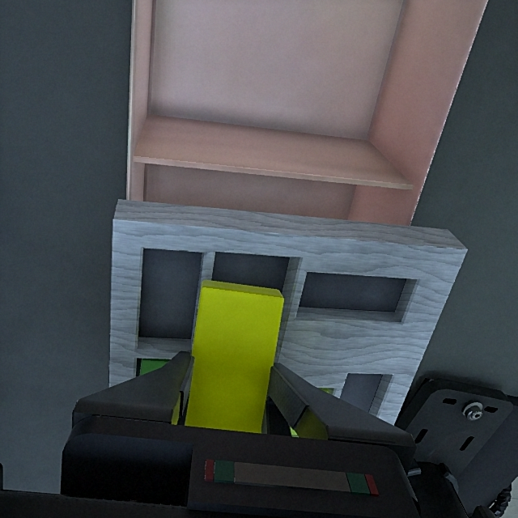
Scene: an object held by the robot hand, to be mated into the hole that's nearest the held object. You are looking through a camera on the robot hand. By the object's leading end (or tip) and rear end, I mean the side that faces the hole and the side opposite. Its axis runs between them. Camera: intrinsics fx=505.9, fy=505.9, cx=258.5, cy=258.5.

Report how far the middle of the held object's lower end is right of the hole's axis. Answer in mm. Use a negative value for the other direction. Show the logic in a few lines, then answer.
Leading end at (229, 360), hole at (246, 322)
Gap along the axis ≈ 13.7 mm
Pushed straight in, it lands at (226, 336)
Its miss has a component of 21.3 px left
Scale that way ≈ 2.56 px/mm
Offset = 21.3 / 2.56 = 8.3 mm
Final answer: -8.3
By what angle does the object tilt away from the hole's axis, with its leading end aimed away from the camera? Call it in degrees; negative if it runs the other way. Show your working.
If it were straight, the object would be seen about 42° from end-on
It's seen about 20° from end-on
Its rear end leans 42 - 20 = 22° closer to the camera, so its leading end points farther from the camera
Final answer: 22
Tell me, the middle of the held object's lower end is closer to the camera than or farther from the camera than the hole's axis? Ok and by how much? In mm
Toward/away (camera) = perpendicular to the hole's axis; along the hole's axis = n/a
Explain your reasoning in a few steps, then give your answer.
Leading end at (229, 360), hole at (246, 322)
Gap along the axis ≈ 13.7 mm
Pushed straight in, it lands at (226, 336)
Its miss has a component of 10.3 px farther from the camera
Scale that way ≈ 1.99 px/mm
Offset = 10.3 / 1.99 = 5.2 mm
Final answer: farther, 5.2 mm
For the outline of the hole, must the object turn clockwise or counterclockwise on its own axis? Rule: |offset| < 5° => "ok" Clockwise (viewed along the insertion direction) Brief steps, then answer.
Across its leading end, its midline runs from (191, 355) to (267, 364)
Matched to the hole, that would run from (191, 356) to (268, 363)
So it's rolled about 2° clockwise
Final answer: ok
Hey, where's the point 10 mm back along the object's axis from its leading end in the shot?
(230, 370)
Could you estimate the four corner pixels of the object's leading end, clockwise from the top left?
(202, 278), (280, 289), (255, 437), (180, 429)
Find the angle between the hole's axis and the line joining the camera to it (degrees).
39°
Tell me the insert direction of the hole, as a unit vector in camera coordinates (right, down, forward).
[-0.14, -0.51, 0.85]
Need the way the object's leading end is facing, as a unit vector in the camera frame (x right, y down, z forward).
[-0.09, -0.15, 0.98]
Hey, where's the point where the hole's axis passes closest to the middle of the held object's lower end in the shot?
(250, 345)
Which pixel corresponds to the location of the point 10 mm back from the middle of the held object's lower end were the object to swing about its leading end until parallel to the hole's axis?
(232, 379)
